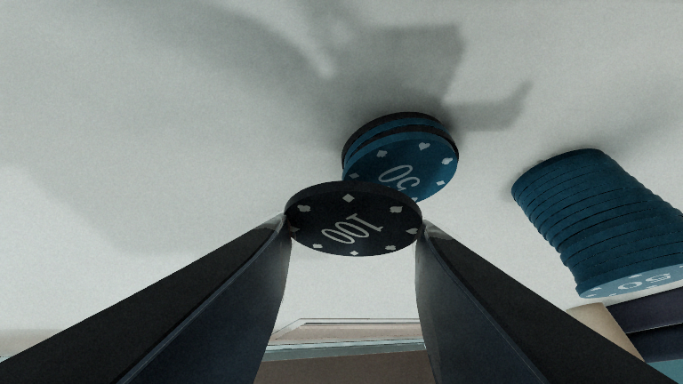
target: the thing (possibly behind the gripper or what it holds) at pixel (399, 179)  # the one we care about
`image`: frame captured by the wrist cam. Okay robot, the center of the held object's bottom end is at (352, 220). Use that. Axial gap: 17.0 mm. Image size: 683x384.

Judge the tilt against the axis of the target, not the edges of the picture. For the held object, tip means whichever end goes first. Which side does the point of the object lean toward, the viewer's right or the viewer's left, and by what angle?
The viewer's right, 10°
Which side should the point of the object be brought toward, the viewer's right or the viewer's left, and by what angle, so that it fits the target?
The viewer's left, 10°
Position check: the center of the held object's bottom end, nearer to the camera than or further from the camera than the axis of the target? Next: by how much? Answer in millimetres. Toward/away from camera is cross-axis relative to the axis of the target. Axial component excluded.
Nearer, 10.2 mm
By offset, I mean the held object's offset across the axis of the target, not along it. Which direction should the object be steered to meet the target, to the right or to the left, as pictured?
It should be steered to the right.
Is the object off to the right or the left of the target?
It's off to the left.
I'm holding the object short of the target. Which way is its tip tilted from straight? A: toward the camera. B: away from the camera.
B
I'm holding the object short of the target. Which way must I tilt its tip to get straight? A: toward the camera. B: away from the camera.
A
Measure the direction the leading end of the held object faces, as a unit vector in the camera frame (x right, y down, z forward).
[0.06, -0.83, 0.56]
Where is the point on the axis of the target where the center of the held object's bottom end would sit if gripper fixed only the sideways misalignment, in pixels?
(412, 224)
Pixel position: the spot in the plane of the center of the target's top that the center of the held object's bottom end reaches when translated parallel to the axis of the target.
(344, 173)
